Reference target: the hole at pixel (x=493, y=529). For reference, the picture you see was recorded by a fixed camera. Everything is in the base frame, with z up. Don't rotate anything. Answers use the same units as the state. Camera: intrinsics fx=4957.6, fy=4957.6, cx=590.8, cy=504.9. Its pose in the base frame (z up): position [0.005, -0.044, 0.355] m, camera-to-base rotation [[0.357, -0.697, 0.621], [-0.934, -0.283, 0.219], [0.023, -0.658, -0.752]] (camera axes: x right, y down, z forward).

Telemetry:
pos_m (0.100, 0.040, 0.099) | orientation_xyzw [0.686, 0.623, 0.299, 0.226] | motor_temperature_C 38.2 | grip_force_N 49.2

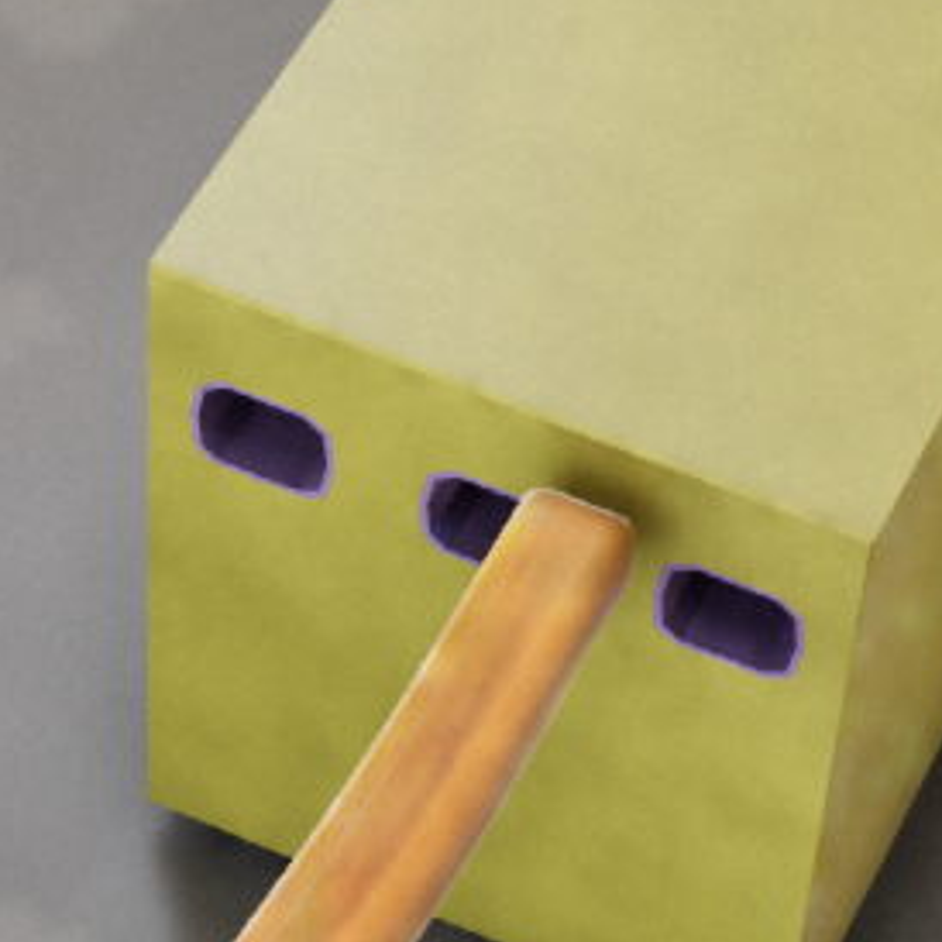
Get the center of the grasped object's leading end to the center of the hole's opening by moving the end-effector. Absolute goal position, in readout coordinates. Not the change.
(0.103, 0.048, 0.092)
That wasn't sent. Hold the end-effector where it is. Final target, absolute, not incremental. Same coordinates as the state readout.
(0.100, 0.040, 0.099)
